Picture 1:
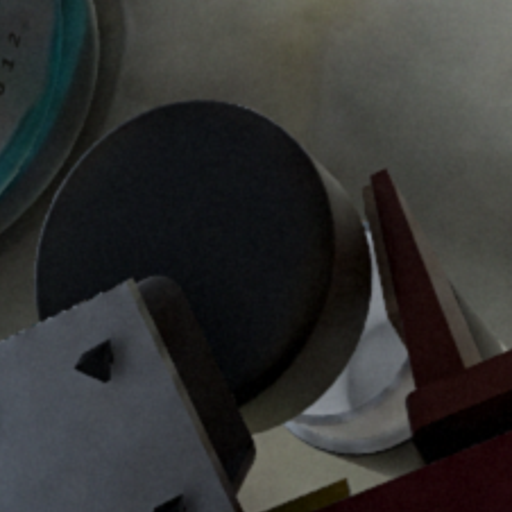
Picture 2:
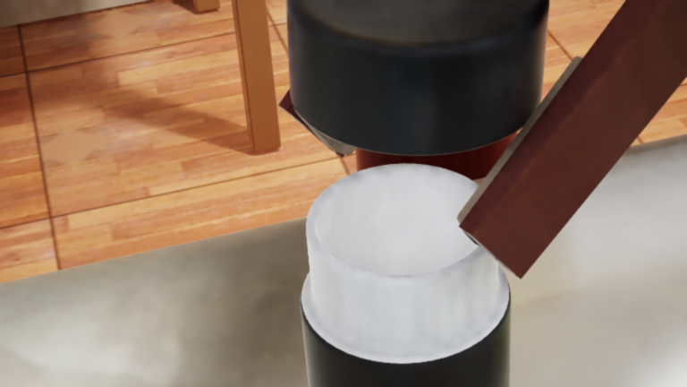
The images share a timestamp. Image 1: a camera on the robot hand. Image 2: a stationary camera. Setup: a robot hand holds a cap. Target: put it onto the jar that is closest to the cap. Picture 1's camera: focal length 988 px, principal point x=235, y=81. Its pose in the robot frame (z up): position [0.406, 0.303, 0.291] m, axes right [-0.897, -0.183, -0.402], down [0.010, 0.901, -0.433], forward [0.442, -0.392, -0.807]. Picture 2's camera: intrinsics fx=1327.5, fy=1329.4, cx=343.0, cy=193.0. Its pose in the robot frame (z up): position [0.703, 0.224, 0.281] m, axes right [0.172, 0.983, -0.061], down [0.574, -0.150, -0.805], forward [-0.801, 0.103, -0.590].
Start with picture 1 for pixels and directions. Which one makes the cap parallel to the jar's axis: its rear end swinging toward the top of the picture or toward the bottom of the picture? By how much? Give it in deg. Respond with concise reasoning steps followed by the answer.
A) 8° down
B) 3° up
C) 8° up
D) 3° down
Leading end at x=230, y=282
20 mm back along its center line: x=179, y=254
If it were straight, that would be at x=177, y=247
The difference has a component of 7.3 px toward the bottom of the picture
At about 6.28 px/mm, that's 7.3 / 6.28 = 1.2 mm
Its rear end leans asin(1.2 / 20) = 3° that way, so its leading end points toward the top of the picture
Final answer: B
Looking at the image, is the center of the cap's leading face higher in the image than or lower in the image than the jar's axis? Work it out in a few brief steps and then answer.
Leading end at x=230, y=282, jar at x=320, y=314
Gap along the axis ≈ 34.3 mm
Pushed straight on, it lands at x=300, y=328
Its miss has a component of 12.2 px toward the bottom of the picture
Scale that way ≈ 5.04 px/mm
Offset = 12.2 / 5.04 = 2.4 mm
Final answer: Lower
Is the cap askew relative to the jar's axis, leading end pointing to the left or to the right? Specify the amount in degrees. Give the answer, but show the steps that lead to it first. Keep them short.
Leading end at x=230, y=282
20 mm back along its center line: x=179, y=254
If it were straight, that would be at x=177, y=247
The difference has a component of 2.1 px to the right
At about 5.89 px/mm, that's 2.1 / 5.89 = 0.4 mm
Its rear end leans asin(0.4 / 20) = 1° that way, so its leading end points to the left
Final answer: 1° left
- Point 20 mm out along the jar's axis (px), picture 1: x=283, y=287
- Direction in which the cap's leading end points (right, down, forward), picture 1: [0.39, 0.38, 0.84]
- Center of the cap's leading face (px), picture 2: x=415, y=89
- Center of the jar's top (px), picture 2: x=401, y=217
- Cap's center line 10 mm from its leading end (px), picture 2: x=416, y=44
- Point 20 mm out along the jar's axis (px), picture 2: x=398, y=141
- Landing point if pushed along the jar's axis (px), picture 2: x=420, y=225
